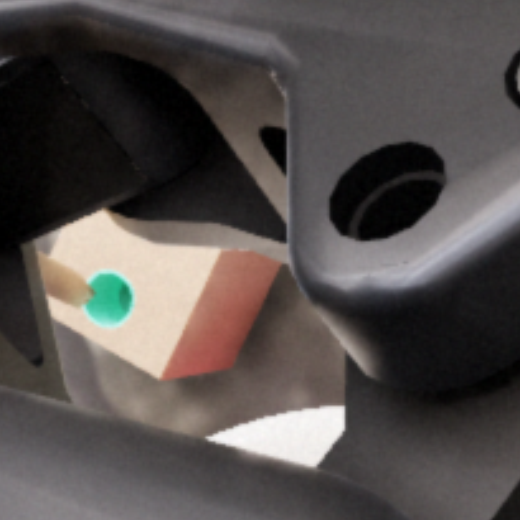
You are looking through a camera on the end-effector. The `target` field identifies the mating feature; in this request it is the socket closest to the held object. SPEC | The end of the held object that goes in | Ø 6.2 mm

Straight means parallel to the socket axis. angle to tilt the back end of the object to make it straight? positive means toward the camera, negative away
-8.4°
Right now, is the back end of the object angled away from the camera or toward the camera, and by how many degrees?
Toward the camera, 8.4 degrees
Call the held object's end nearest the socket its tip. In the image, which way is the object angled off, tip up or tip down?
Tip down
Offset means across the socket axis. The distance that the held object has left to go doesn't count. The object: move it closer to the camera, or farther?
Closer
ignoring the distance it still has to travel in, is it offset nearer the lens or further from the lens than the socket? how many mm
further from the lens, 0.9 mm
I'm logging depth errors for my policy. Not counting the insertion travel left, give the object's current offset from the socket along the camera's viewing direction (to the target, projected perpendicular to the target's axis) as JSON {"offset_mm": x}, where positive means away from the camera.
{"offset_mm": 0.9}
